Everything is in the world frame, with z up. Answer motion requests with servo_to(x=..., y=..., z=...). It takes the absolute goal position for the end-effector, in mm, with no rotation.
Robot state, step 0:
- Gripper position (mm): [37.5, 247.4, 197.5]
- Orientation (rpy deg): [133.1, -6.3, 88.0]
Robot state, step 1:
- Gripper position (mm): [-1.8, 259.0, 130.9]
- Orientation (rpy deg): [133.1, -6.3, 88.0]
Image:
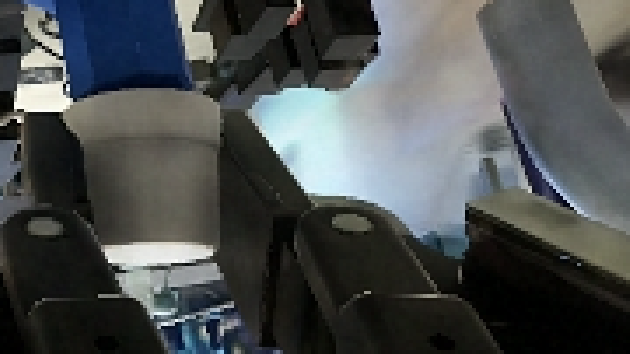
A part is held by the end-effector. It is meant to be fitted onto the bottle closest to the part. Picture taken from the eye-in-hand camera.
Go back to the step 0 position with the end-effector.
servo_to(x=37.5, y=247.4, z=197.5)
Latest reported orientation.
[133.1, -6.3, 88.0]
